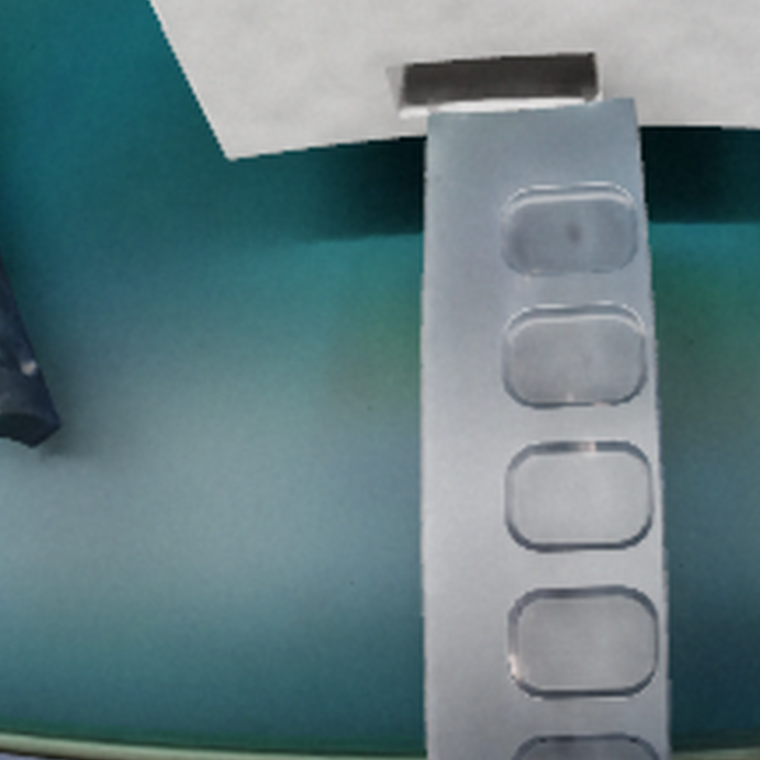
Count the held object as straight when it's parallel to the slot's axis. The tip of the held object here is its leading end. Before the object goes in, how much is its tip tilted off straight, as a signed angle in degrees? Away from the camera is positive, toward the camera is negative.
-13°
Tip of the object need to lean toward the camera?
No
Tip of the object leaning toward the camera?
Yes
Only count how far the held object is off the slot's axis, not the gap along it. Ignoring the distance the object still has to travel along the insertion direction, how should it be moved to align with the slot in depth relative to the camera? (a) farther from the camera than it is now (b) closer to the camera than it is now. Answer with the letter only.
b
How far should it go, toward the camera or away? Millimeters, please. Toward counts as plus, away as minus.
+1.8 mm
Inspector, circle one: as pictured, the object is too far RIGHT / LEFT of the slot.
Right
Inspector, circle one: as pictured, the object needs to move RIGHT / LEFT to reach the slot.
Left
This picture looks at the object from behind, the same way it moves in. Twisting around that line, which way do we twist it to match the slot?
Clockwise.
